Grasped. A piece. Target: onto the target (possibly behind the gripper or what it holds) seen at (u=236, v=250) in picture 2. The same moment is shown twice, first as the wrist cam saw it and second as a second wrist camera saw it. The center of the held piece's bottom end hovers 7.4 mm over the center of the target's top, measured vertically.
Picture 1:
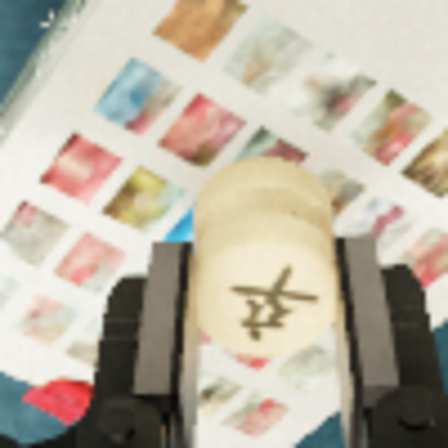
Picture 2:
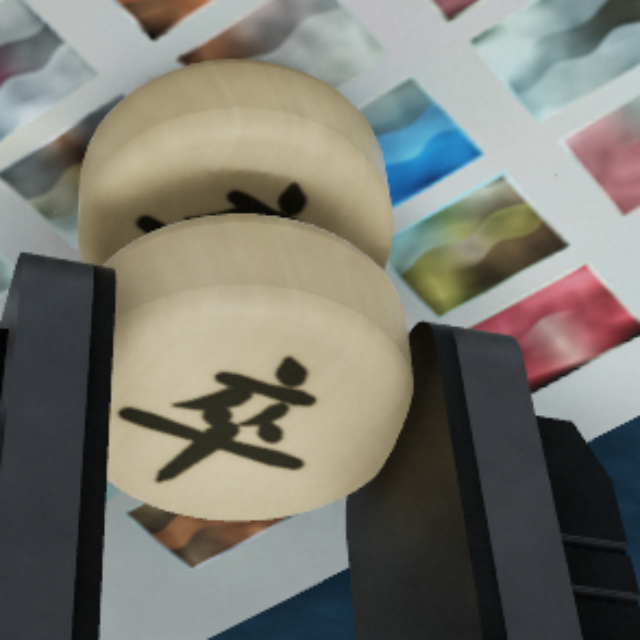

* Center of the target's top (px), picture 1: (264, 242)
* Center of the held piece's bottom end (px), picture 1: (264, 268)
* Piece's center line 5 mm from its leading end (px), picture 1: (265, 285)
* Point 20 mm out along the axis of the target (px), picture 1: (266, 321)
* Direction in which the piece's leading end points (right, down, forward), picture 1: [0.02, -0.60, 0.80]
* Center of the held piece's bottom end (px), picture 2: (238, 320)
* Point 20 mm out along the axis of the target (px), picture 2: (247, 439)
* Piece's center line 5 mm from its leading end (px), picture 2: (239, 372)
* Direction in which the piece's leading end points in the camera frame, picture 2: [-0.01, -0.62, 0.78]
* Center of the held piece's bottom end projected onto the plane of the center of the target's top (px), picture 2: (234, 255)
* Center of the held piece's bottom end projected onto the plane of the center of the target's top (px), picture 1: (264, 240)

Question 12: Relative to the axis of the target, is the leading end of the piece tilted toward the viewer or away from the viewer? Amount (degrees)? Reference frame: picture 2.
5° toward

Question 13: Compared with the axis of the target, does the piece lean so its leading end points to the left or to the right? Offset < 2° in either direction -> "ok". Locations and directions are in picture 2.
ok

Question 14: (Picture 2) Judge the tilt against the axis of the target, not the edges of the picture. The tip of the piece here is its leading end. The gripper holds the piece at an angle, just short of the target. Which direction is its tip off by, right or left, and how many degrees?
Right, 2 degrees
